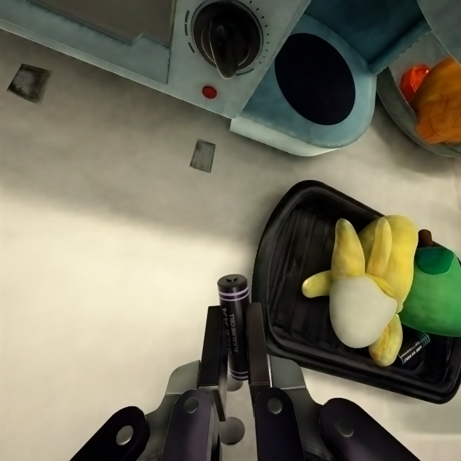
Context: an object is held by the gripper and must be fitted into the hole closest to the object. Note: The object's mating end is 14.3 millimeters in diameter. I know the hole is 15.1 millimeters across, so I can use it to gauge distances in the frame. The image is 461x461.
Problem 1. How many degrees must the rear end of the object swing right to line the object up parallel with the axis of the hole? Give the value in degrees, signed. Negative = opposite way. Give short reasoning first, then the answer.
Leading end at [242, 369]
50 mm back along its center line: [231, 278]
If it were straight, that would be at [236, 274]
The difference has a component of 5.9 px left
At about 2.13 px/mm, that's 5.9 / 2.13 = 2.8 mm
Its rear end leans asin(2.8 / 50) = 3° that way, so its leading end points right
Final answer: 3
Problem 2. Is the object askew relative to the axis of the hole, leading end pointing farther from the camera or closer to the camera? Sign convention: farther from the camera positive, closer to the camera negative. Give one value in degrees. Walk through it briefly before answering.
Leading end at [242, 369]
50 mm back along its center line: [231, 278]
If it were straight, that would be at [236, 274]
The difference has a component of 2.6 px closer to the camera
At about 0.69 px/mm, that's 2.6 / 0.69 = 3.8 mm
Its rear end leans asin(3.8 / 50) = 4° that way, so its leading end points farther from the camera
Final answer: 4
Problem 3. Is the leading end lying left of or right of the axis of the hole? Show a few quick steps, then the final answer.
Leading end at [242, 369], hole at [230, 430]
Gap along the axis ≈ 33.4 mm
Pushed straight in, it lands at [246, 428]
Its miss has a component of 16.2 px right
Scale that way ≈ 1.91 px/mm
Offset = 16.2 / 1.91 = 8.5 mm
Final answer: Right
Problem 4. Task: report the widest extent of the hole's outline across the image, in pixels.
30 px
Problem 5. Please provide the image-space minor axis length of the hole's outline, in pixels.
28 px
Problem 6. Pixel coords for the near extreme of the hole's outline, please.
[231, 445]
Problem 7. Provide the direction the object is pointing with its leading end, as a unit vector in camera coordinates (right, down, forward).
[0.12, 0.97, 0.21]
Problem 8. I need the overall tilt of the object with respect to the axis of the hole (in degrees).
5°
